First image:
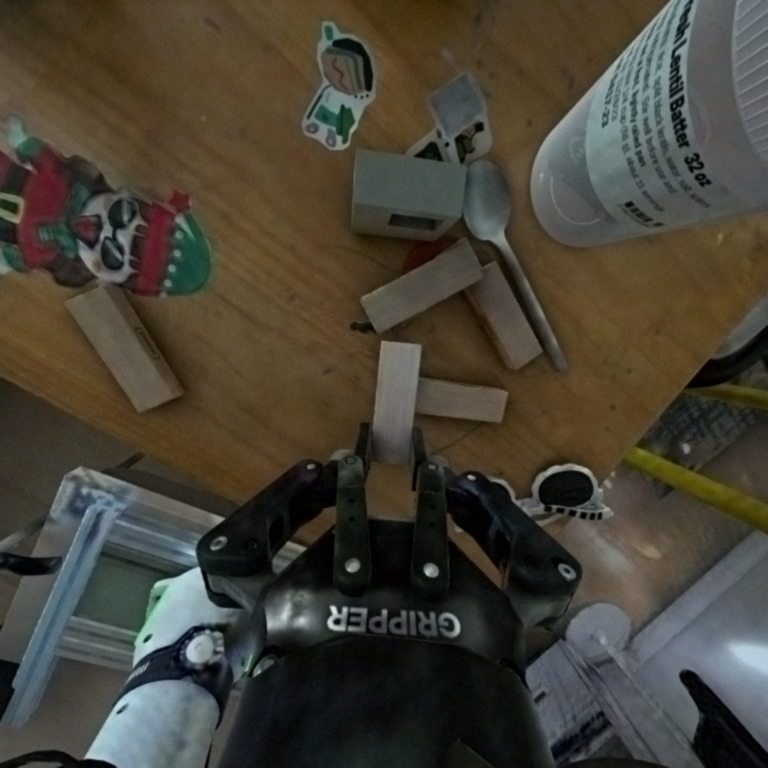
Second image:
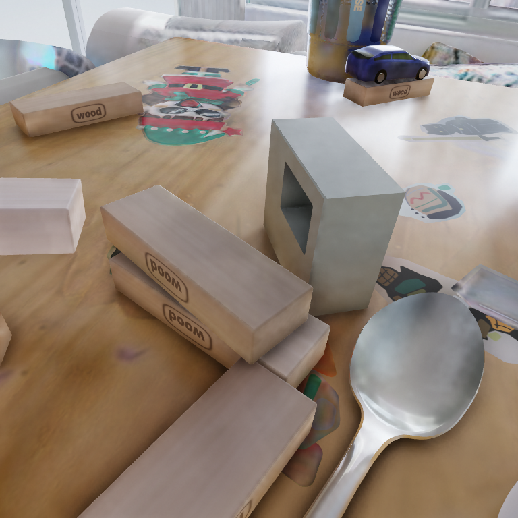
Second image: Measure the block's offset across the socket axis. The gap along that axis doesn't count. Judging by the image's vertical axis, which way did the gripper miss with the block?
Up
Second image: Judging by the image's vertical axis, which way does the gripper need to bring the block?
Down
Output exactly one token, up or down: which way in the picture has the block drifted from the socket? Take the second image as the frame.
up
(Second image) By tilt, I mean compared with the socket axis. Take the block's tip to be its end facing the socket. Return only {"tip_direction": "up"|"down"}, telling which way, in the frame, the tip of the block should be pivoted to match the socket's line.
{"tip_direction": "up"}
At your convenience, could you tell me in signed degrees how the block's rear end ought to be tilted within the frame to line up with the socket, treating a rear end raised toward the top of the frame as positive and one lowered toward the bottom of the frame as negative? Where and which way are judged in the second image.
-4°
